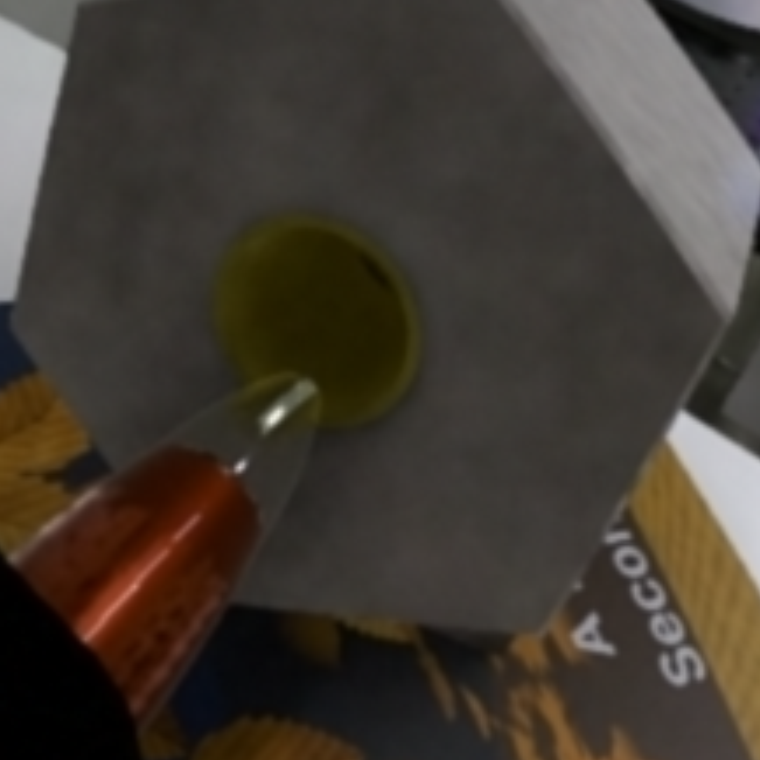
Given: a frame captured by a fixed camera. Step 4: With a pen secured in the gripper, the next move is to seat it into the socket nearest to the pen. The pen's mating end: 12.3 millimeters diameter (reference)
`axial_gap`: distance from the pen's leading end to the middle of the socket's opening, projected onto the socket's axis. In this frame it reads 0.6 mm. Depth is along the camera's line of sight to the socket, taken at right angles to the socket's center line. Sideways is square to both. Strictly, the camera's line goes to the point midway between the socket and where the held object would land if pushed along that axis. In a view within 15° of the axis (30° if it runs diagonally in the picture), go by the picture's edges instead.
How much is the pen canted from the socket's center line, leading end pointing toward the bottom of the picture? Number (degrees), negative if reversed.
-4
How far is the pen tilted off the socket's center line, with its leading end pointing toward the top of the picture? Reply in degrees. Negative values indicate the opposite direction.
4
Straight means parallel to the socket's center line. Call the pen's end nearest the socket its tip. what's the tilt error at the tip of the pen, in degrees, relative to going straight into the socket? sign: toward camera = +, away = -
+7°
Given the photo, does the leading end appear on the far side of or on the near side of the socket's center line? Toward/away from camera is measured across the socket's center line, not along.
far side
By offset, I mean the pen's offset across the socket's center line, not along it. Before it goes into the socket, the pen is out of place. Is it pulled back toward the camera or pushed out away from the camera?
Pushed out
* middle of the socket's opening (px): (312, 324)
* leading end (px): (300, 391)
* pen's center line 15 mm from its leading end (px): (198, 504)
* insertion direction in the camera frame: [0.45, -0.36, 0.82]
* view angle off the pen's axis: 43 degrees
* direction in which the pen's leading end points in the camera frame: [0.47, -0.47, 0.74]
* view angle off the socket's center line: 33 degrees
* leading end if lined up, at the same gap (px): (308, 327)
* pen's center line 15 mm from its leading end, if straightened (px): (202, 480)
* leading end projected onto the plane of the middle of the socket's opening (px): (303, 388)
